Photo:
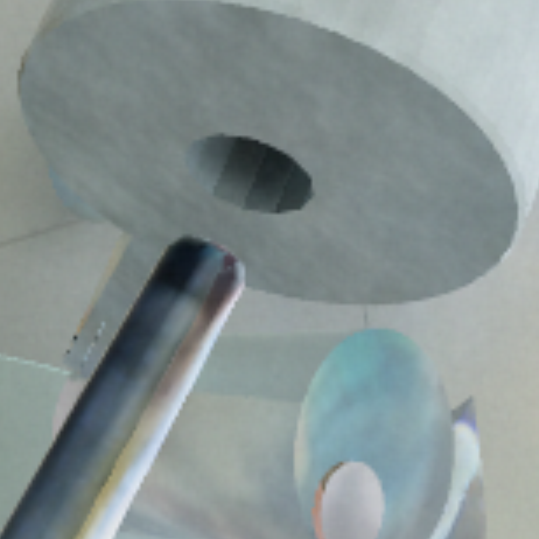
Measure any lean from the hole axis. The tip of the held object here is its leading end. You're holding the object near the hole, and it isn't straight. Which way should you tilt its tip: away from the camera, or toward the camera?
away
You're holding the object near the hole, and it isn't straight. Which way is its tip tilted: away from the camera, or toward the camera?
toward
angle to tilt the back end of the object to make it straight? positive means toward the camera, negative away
+16°
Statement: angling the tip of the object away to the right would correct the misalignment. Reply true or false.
false
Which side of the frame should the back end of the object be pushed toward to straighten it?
Right
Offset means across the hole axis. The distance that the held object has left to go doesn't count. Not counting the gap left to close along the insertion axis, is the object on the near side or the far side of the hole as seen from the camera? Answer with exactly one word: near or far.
near
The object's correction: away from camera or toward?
Away from the camera.
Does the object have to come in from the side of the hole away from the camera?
No
